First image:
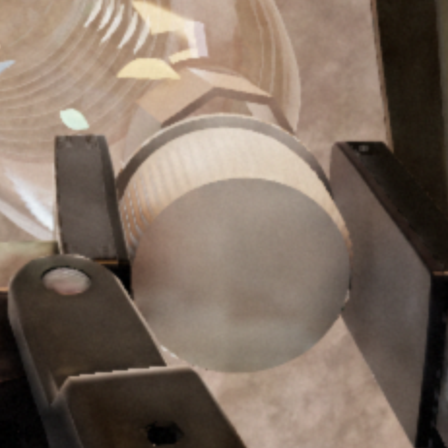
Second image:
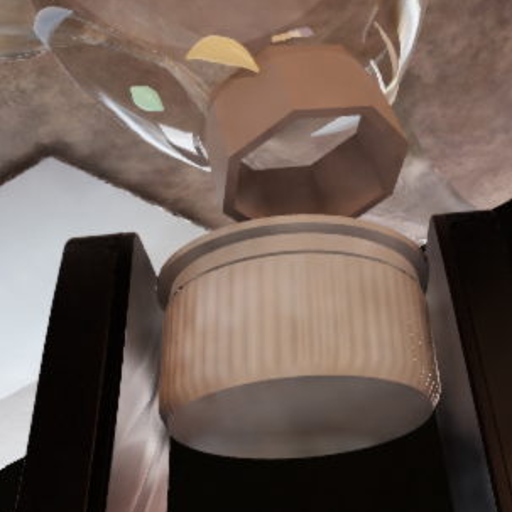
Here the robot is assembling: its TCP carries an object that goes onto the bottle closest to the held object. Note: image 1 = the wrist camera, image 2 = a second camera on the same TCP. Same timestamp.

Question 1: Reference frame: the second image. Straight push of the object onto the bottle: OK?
No. Swing the object's rear end 13° right and 4° toward the camera, pivoting on its leading end. Move the object 0.65 cm right and 0.18 cm toward the camera. Then guide it straight on.

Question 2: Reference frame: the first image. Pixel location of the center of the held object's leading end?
[218, 218]

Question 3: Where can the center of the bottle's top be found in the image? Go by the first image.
[226, 166]

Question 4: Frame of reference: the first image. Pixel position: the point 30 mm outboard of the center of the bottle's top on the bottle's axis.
[324, 244]

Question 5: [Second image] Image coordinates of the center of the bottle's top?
[316, 177]

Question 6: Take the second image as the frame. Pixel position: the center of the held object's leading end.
[295, 284]

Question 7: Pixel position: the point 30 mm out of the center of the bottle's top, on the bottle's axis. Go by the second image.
[402, 397]

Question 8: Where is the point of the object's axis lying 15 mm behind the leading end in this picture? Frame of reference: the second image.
[302, 416]

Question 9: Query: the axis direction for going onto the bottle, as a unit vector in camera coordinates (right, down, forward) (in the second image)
[-0.31, -0.71, 0.63]

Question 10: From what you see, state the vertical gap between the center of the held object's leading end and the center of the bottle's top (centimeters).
1.24 cm

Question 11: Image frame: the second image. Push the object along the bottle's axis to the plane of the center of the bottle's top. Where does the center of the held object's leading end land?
[270, 204]

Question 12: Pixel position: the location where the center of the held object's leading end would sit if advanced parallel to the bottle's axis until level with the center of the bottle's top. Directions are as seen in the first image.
[185, 187]
